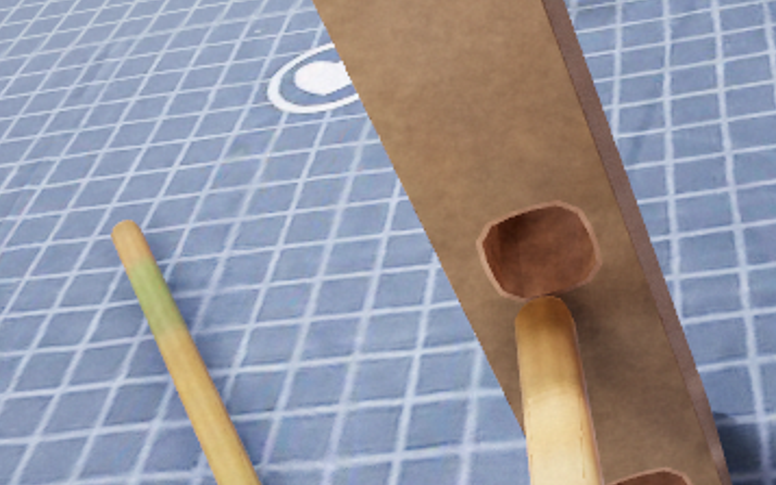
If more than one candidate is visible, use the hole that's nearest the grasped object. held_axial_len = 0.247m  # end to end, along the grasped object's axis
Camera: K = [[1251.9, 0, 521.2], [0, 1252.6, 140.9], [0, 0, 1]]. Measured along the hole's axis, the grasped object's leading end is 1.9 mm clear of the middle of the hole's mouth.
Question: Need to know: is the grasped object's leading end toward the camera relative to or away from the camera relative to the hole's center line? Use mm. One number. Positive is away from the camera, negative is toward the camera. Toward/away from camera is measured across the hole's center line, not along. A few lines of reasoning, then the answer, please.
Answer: Leading end at (543, 314), hole at (539, 253)
Gap along the axis ≈ 1.9 mm
Pushed straight in, it lands at (542, 304)
Its miss has a component of 50.9 px away from the camera
Scale that way ≈ 6.38 px/mm
Offset = 50.9 / 6.38 = 8.0 mm
Answer: 8.0

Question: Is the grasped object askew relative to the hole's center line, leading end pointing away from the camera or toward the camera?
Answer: away
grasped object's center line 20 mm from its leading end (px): (557, 411)
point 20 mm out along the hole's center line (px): (555, 367)
